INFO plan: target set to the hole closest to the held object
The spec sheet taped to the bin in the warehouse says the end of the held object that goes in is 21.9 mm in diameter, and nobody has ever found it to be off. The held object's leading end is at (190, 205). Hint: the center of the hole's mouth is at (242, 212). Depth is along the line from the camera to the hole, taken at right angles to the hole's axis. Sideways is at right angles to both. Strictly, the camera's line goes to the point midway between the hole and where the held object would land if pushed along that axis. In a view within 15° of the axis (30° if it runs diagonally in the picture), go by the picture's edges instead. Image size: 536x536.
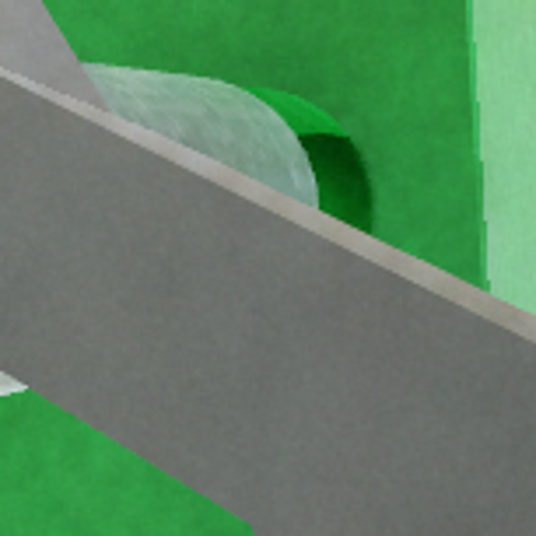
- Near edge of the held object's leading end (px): (310, 263)
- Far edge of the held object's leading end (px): (76, 151)
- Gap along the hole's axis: 14.3 mm
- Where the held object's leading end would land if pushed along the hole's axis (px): (245, 232)
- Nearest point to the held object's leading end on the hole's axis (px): (187, 183)
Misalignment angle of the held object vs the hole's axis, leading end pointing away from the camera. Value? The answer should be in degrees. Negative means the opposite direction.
7.6
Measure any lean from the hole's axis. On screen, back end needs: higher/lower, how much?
Higher, 8.4°
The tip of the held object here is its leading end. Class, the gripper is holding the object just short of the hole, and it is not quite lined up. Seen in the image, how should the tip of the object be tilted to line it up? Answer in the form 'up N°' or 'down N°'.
down 8.4°
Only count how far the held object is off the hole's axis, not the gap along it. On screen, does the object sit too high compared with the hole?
No
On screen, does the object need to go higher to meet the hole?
Yes
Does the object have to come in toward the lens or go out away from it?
out
